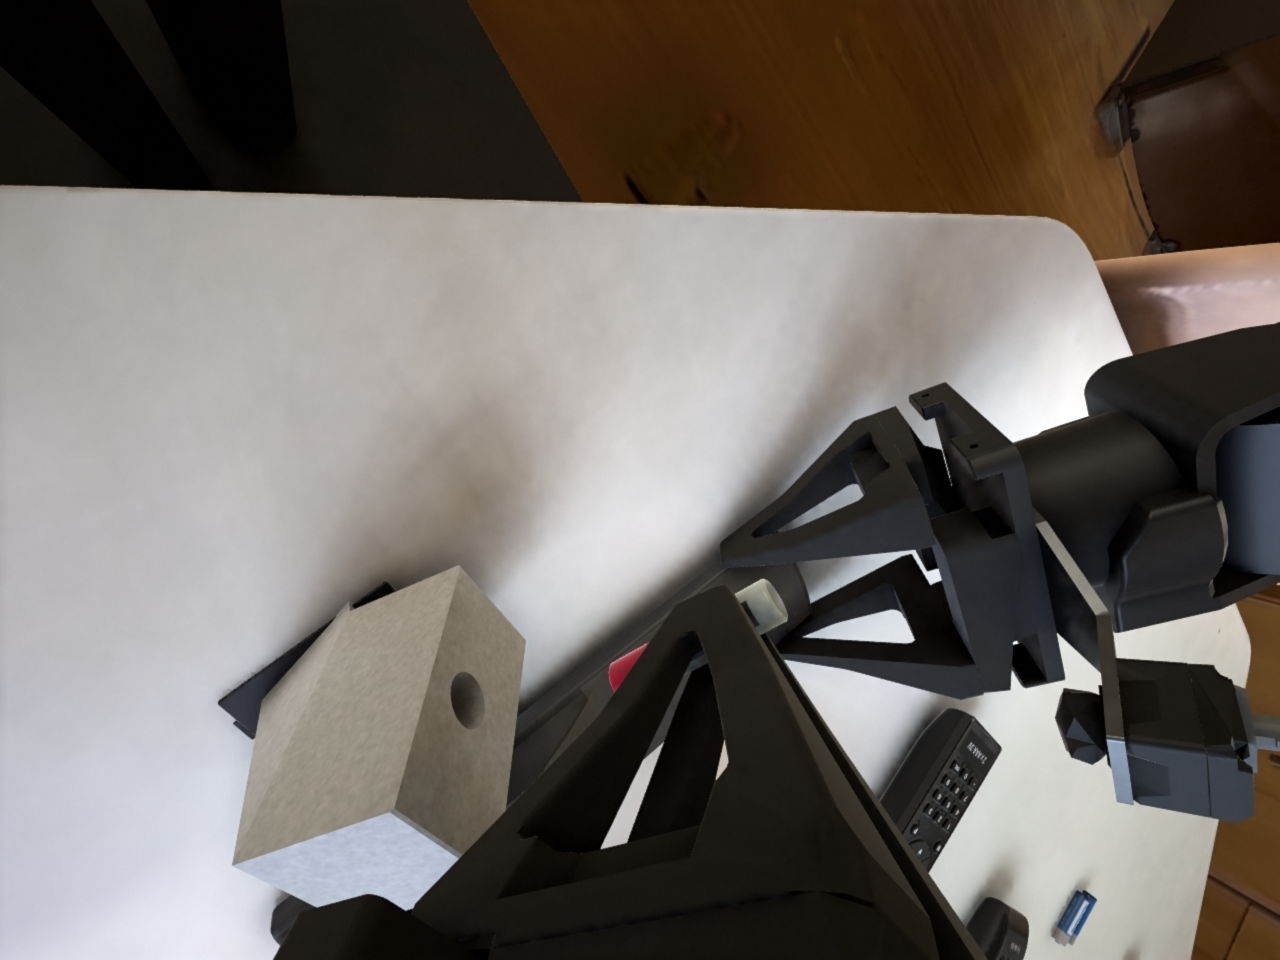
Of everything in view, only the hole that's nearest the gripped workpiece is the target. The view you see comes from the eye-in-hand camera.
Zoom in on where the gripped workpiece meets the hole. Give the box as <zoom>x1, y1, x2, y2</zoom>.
<zoom>400, 600, 660, 860</zoom>
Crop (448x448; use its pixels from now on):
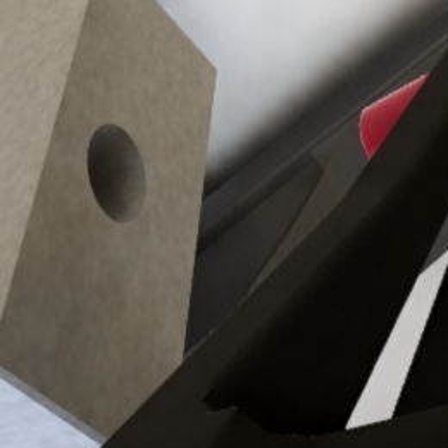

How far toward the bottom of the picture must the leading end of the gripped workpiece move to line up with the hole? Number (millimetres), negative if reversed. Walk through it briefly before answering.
Leading end at (373, 147), hole at (117, 172)
Gap along the axis ≈ 34.9 mm
Pushed straight in, it lands at (159, 224)
Its miss has a component of 62.9 px toward the bottom of the picture
Scale that way ≈ 7.27 px/mm
Offset = 62.9 / 7.27 = 8.7 mm
Final answer: -8.7

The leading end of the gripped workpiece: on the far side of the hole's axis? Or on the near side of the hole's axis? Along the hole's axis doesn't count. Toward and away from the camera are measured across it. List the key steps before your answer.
Leading end at (373, 147), hole at (117, 172)
Gap along the axis ≈ 34.9 mm
Pushed straight in, it lands at (159, 224)
Its miss has a component of 27.9 px to the far side
Scale that way ≈ 3.93 px/mm
Offset = 27.9 / 3.93 = 7.1 mm
Final answer: Far side

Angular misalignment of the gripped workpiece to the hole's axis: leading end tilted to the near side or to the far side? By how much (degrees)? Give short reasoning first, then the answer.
If it were straight, the gripped workpiece would be seen about 70° from end-on
It's seen about 62° from end-on
Its rear end leans 70 - 62 = 8° to the near side, so its leading end points to the far side
Final answer: Far side, 8 degrees

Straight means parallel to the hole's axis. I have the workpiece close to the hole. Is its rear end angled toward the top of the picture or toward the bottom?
Top

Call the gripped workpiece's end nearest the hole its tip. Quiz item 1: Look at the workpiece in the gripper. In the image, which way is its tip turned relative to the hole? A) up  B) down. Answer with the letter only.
B
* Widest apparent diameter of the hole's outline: 101 px
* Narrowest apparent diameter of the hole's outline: 56 px
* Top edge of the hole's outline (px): (105, 123)
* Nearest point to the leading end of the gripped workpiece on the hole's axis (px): (337, 90)
